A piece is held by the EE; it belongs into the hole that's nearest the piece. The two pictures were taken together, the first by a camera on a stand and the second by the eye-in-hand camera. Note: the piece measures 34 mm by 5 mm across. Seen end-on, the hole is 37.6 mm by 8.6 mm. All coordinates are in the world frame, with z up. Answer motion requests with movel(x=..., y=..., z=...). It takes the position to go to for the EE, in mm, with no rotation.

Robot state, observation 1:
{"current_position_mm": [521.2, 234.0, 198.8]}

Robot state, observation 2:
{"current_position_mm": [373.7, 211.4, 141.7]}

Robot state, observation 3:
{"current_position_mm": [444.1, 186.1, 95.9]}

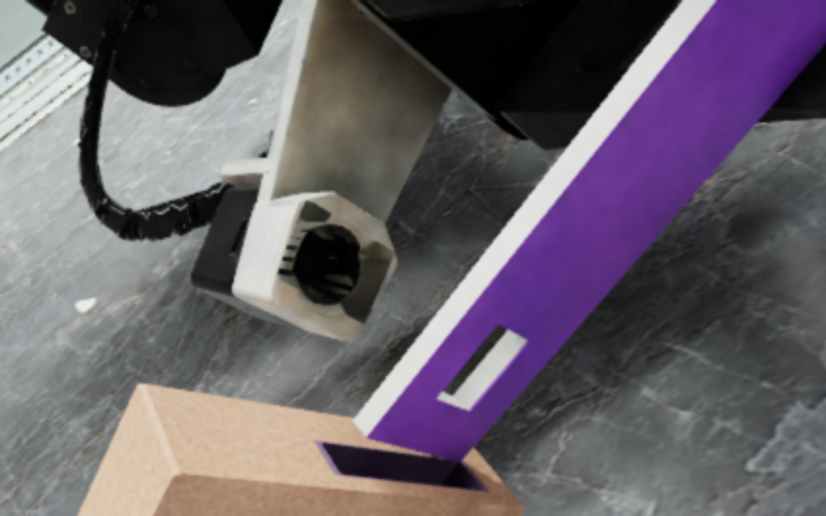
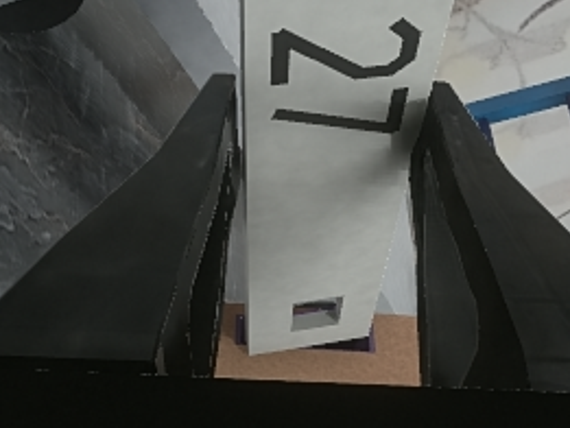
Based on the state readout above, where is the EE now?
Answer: [444.1, 186.1, 95.9]
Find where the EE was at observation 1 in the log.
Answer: [521.2, 234.0, 198.8]
